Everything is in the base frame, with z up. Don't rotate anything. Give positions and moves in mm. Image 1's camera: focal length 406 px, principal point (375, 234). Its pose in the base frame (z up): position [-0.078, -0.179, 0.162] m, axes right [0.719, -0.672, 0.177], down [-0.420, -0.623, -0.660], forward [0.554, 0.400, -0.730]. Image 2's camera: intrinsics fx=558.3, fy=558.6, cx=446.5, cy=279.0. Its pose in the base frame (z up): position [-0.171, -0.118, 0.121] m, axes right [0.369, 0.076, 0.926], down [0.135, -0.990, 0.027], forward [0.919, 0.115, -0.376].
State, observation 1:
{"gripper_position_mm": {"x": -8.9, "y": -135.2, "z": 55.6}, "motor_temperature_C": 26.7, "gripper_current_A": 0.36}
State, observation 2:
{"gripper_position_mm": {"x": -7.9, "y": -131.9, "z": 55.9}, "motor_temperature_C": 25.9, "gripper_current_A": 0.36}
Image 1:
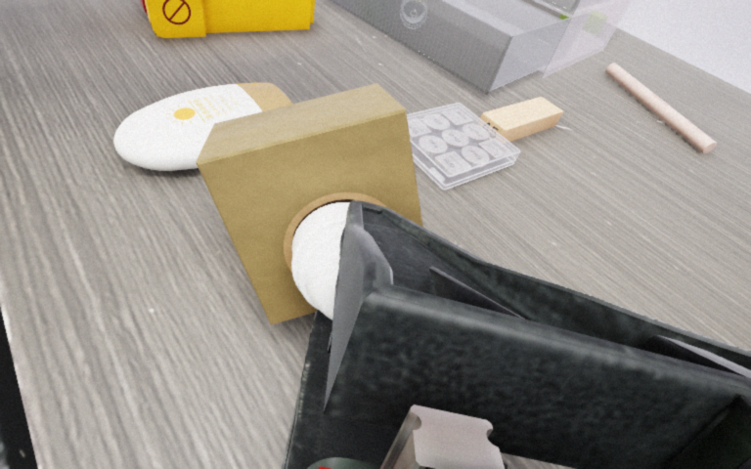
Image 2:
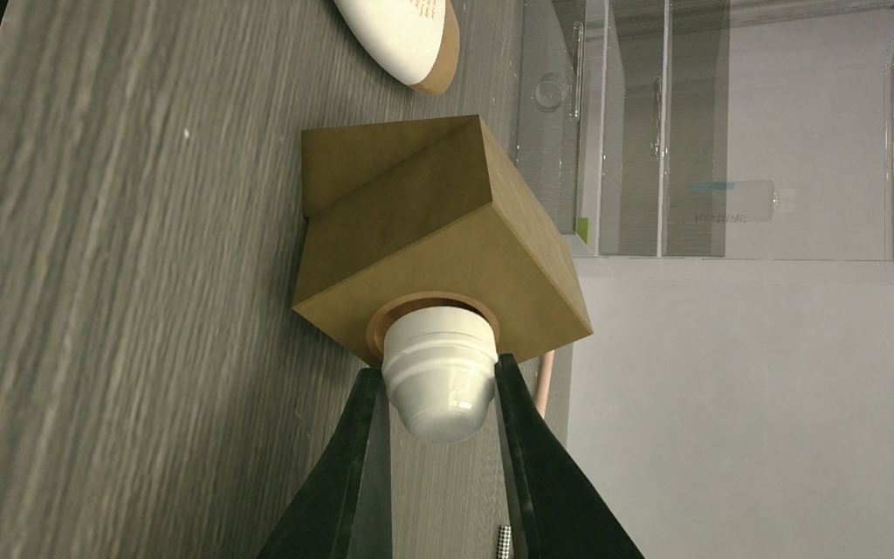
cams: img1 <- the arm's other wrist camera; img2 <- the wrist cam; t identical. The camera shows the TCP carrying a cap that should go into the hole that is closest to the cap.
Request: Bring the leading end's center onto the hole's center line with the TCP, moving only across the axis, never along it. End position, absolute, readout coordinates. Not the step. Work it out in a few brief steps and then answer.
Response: Now at {"x": -7.9, "y": -131.9, "z": 55.9}
Move by {"x": 0.8, "y": -1.4, "z": -2.2}
x: -7.9 + 0.8 = -7.1
y: -131.9 - 1.4 = -133.3
z: 55.9 - 2.2 = 53.7
Answer: {"x": -7.1, "y": -133.3, "z": 53.7}

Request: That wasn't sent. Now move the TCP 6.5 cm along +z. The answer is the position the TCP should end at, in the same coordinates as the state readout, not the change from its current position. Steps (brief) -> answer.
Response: Now at {"x": -7.9, "y": -131.9, "z": 55.9}
Move by {"x": 0.0, "y": 0.0, "z": 65.0}
x: -7.9 + 0.0 = -7.9
y: -131.9 + 0.0 = -131.9
z: 55.9 + 65.0 = 120.9
Answer: {"x": -7.9, "y": -131.9, "z": 120.9}

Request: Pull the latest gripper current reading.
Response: 0.36 A
